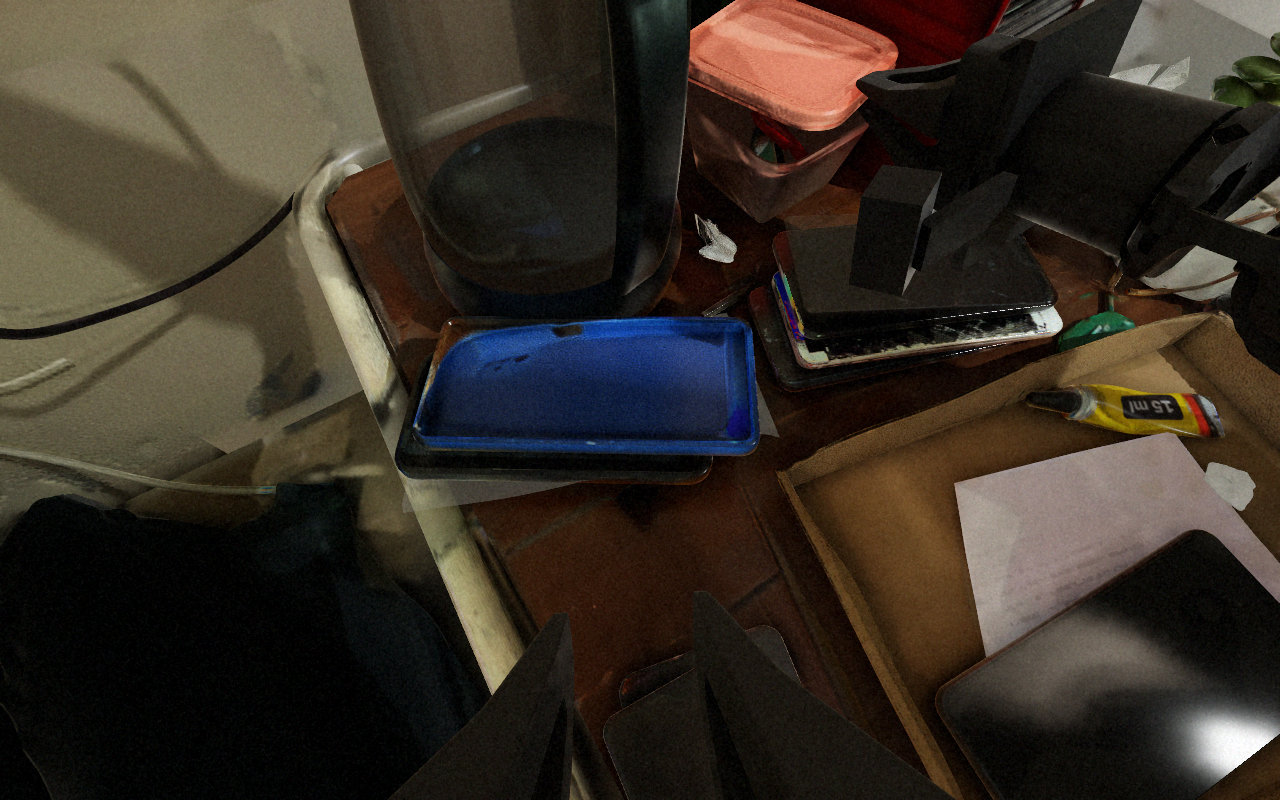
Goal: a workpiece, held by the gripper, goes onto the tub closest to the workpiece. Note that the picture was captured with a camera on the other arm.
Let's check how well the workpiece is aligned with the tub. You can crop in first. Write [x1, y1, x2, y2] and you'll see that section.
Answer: [560, 0, 900, 340]
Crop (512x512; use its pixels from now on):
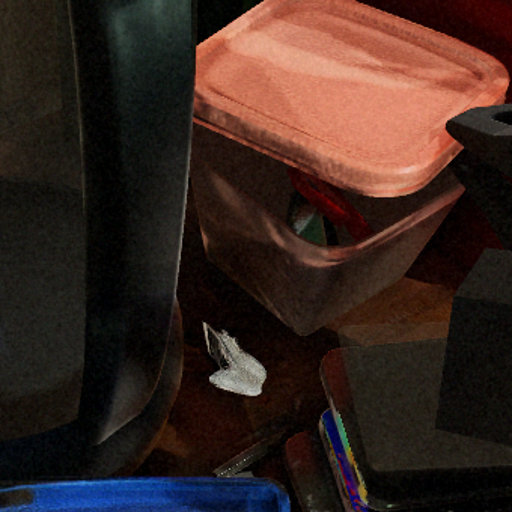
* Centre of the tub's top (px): (329, 149)
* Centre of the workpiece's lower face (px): (337, 94)
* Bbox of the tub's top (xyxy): [163, 54, 500, 263]
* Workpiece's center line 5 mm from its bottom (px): (341, 80)
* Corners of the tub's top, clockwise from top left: (163, 134), (329, 54), (500, 164), (329, 263)
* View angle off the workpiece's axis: 63 degrees
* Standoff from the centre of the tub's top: 27.4 mm
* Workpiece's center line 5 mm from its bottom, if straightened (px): (340, 80)
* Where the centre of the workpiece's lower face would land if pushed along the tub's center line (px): (323, 160)
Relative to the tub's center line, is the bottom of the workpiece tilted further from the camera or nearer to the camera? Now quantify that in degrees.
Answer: Nearer, 3 degrees
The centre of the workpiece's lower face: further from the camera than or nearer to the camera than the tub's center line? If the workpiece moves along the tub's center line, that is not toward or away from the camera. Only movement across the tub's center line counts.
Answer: Nearer
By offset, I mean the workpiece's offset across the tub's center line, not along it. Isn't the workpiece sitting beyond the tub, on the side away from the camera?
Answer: No
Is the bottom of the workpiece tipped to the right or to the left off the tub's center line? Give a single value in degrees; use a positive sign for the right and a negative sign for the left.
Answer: -1
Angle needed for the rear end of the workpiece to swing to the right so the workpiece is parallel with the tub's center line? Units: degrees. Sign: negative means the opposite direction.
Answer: -1
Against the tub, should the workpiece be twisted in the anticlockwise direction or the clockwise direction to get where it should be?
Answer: clockwise
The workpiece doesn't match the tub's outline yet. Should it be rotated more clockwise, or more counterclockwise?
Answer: It should be rotated more clockwise.
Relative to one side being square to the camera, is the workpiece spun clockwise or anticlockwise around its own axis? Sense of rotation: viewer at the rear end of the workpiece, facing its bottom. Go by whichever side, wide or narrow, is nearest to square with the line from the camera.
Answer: Clockwise
